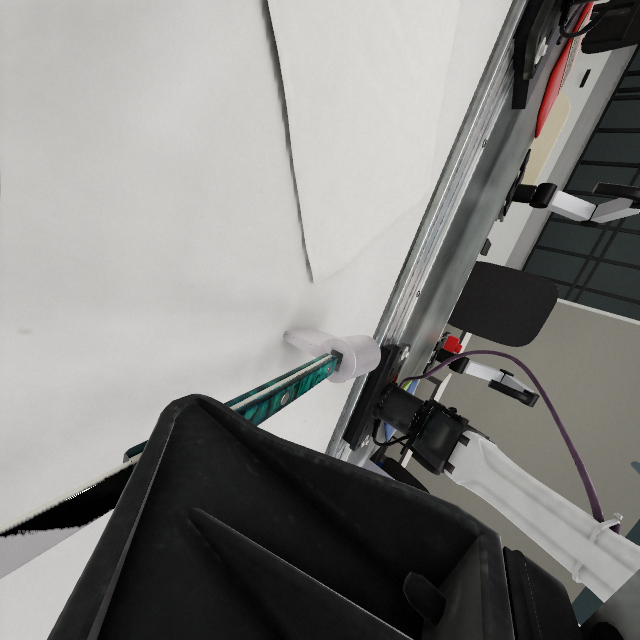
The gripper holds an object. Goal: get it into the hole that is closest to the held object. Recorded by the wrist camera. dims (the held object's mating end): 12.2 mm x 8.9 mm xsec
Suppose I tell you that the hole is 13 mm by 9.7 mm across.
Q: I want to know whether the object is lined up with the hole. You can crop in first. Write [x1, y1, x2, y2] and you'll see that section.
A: [260, 310, 370, 420]
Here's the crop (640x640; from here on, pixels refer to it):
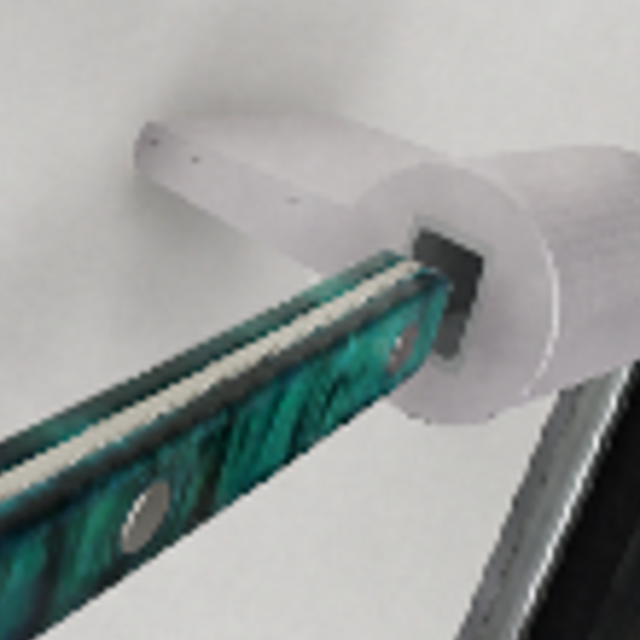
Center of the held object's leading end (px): [414, 302]
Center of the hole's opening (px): [436, 293]
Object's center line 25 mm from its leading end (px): [304, 365]
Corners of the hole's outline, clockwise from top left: [418, 225], [488, 258], [455, 363], [387, 327]
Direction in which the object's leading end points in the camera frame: [0.46, -0.10, 0.88]
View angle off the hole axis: 32 degrees
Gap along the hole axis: 7.6 mm
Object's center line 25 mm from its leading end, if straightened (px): [277, 336]

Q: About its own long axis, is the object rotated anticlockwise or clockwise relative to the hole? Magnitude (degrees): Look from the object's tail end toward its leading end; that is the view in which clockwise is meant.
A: 3 degrees clockwise

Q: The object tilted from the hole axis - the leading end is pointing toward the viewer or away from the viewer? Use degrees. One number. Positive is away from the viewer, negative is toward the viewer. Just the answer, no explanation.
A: 5

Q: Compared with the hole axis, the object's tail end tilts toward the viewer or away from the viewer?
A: Toward

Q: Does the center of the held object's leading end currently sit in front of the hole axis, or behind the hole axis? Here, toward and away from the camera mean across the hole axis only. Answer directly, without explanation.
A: In front

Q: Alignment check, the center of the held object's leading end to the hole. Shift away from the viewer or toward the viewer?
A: Away

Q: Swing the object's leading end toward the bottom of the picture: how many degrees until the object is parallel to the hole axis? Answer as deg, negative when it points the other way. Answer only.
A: 7
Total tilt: 9 degrees
